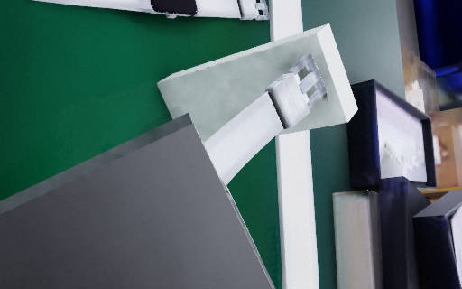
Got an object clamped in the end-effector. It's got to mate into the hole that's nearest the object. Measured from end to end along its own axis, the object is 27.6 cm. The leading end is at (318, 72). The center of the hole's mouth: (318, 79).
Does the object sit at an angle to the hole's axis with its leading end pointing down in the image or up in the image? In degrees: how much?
9 degrees up

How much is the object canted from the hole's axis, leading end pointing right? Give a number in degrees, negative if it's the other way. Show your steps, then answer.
Leading end at (318, 72)
50 mm back along its center line: (256, 125)
If it were straight, that would be at (273, 114)
The difference has a component of 17.9 px left
At about 2.31 px/mm, that's 17.9 / 2.31 = 7.7 mm
Its tail end leans asin(7.7 / 50) = 9° that way, so its leading end points right
Answer: 9

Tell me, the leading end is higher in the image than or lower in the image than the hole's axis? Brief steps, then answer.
Leading end at (318, 72), hole at (318, 79)
Gap along the axis ≈ 4.6 mm
Pushed straight in, it lands at (322, 68)
Its miss has a component of 11.6 px up in the image
Scale that way ≈ 1.96 px/mm
Offset = 11.6 / 1.96 = 5.9 mm
Answer: higher

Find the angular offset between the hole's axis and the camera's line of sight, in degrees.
29

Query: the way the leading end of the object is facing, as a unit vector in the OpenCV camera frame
[0.61, -0.52, 0.60]
